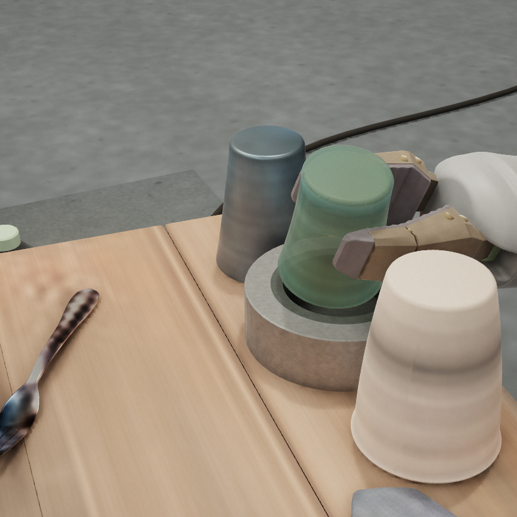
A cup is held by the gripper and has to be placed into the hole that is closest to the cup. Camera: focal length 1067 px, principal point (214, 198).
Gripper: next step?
Swing the cup's tail end 6° left and 12° farther from the camera, pivoting on its lower end. Move the cup 6.0 mm right and 2.1 mm closer to the camera. Then slide it straight in.
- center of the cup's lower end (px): (330, 270)
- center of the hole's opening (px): (338, 284)
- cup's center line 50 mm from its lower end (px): (340, 214)
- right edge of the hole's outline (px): (395, 287)
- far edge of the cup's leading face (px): (333, 233)
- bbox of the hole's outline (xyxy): [282, 254, 395, 316]
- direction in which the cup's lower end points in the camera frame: [-0.06, 0.74, 0.67]
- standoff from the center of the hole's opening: 9.5 mm
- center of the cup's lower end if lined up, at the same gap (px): (339, 272)
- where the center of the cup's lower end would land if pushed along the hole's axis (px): (329, 282)
